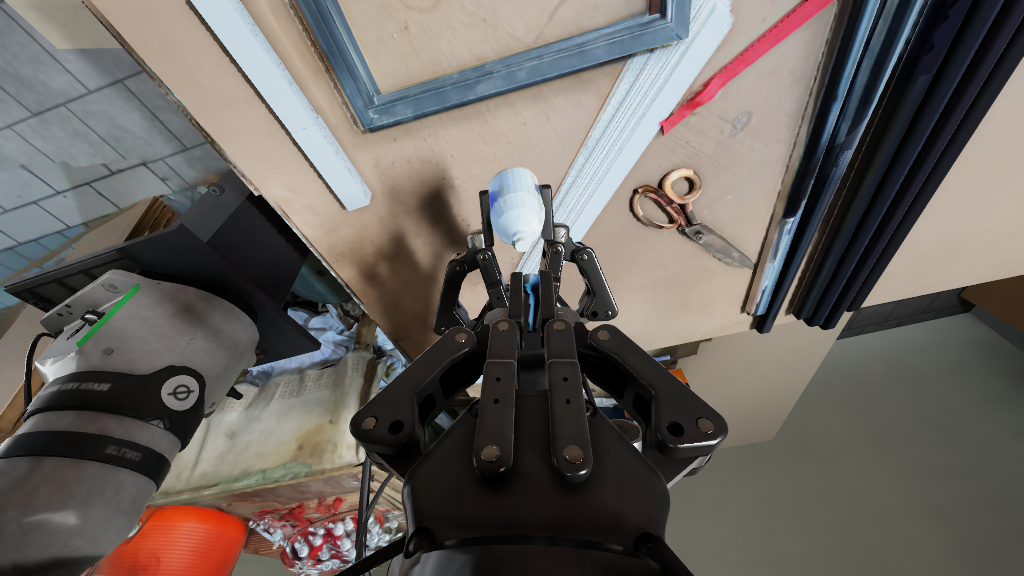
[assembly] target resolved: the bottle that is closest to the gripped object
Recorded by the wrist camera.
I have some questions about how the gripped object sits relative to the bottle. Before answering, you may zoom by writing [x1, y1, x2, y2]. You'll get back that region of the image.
[460, 210, 600, 350]
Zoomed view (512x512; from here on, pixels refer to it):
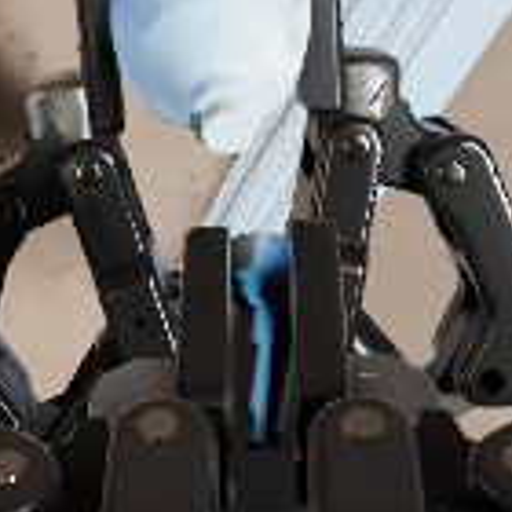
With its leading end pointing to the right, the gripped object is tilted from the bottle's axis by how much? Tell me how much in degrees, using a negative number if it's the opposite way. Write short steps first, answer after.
Leading end at [260, 255]
30 mm back along its center line: [252, 435]
If it were straight, that would be at [286, 406]
The difference has a component of 38.2 px to the left
At about 7.27 px/mm, that's 38.2 / 7.27 = 5.3 mm
Its rear end leans asin(5.3 / 30) = 10° that way, so its leading end points to the right
Answer: 10
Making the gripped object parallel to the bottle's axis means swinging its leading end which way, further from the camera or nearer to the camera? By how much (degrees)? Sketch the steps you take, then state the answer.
If it were straight, the gripped object would be seen about 44° from end-on
It's seen about 57° from end-on
Its rear end leans 57 - 44 = 13° further from the camera, so its leading end points nearer to the camera
Answer: further, 13°
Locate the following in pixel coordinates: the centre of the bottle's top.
[229, 132]
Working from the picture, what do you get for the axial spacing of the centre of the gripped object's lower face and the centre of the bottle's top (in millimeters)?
30.9 mm
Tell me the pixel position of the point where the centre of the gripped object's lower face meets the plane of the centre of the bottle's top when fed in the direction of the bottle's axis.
[239, 131]
